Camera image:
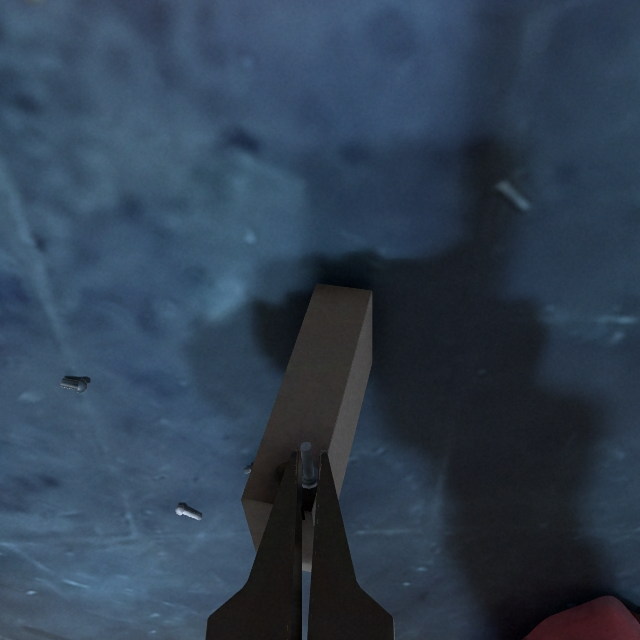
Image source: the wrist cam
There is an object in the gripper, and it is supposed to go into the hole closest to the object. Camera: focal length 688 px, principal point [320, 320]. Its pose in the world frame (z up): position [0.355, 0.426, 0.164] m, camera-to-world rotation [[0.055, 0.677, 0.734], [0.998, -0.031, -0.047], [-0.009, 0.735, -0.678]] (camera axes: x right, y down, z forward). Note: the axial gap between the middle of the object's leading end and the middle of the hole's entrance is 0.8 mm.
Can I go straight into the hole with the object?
No. Swing the object's rear end 6° toward the camera, pivoting on its leading end. Move the object 4.0 mm left and 3.0 mm away from the camera. Then slide it straight in.
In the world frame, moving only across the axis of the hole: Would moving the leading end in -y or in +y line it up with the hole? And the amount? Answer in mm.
-y, 4.5 mm
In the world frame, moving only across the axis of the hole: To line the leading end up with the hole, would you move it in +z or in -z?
-z
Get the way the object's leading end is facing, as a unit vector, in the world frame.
[0.99, 0.01, 0.10]
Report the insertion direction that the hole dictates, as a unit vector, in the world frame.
[1.00, 0.00, 0.00]
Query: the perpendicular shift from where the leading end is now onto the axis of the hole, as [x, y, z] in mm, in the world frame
[0.0, -4.5, -2.3]
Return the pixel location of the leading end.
[309, 482]
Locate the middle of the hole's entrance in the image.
[288, 474]
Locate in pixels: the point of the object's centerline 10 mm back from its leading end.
[306, 450]
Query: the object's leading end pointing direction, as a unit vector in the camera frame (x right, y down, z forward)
[0.06, 0.75, 0.66]
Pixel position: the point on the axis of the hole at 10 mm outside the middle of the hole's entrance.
[283, 447]
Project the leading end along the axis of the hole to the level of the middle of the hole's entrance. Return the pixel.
[310, 484]
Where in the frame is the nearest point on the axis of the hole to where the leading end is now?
[287, 472]
